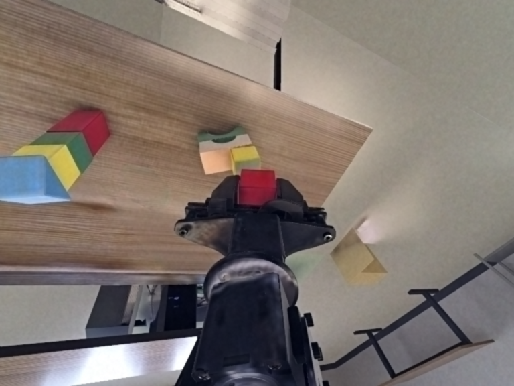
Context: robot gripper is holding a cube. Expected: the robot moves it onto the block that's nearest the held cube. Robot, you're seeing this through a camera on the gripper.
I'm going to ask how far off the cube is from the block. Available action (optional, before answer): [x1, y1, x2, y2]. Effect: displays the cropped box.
[200, 120, 300, 220]
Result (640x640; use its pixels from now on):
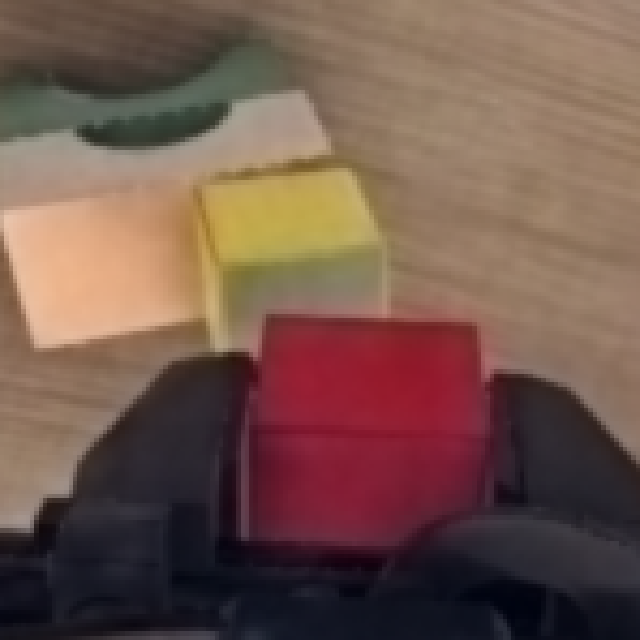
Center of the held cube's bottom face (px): [366, 400]
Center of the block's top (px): [306, 330]
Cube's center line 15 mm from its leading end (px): [365, 458]
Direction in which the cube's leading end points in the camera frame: [0.01, -0.57, 0.82]
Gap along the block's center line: 35.1 mm
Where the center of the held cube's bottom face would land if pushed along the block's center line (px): [321, 281]
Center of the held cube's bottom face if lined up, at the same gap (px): [348, 453]

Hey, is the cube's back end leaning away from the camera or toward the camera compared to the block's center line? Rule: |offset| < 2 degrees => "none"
Toward

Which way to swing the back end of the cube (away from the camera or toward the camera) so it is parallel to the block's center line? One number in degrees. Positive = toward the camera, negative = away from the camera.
-7

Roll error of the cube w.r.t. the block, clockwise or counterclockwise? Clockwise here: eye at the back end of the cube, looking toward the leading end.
Clockwise

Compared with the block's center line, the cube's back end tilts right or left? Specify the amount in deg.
12 degrees left

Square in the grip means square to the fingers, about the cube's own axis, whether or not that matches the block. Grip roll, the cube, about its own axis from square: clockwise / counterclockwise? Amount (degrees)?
0 degrees

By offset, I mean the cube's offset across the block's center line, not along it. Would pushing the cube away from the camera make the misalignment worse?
No

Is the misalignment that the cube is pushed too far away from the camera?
No

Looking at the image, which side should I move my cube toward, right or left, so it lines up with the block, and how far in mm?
Left, 5.2 mm
